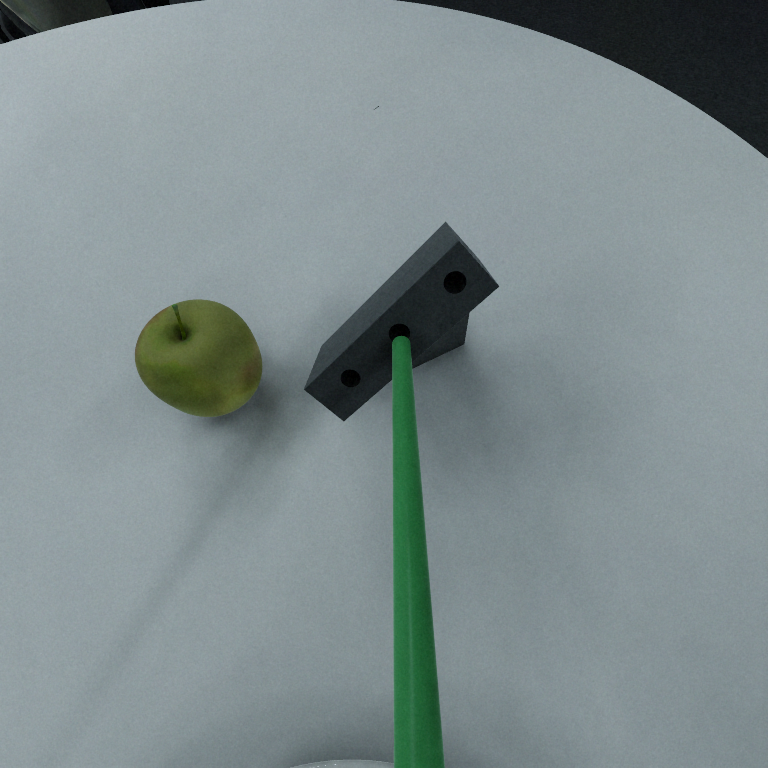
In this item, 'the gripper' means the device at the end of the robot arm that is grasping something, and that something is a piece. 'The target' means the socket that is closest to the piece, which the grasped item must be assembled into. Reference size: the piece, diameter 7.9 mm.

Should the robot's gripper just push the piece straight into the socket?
No. Swing the piece's back end 4° toward the camera, pivoting on its leading end. Move the piece 0.8 mm left and 2.7 mm toward the camera. Then guide it straight in.

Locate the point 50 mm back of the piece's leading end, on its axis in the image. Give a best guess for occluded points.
(404, 415)

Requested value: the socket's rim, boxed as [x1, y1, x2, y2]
[388, 323, 410, 343]

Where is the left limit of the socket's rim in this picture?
(388, 333)

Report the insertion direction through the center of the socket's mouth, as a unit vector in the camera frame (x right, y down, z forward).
[0.03, -0.49, 0.87]

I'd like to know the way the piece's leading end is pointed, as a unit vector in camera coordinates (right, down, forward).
[0.01, -0.55, 0.83]

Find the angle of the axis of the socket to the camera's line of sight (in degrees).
22°

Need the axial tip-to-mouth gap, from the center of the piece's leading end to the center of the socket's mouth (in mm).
5.2 mm

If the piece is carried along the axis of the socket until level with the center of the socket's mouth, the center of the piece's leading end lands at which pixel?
(401, 339)

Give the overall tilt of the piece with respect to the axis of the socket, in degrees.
5°
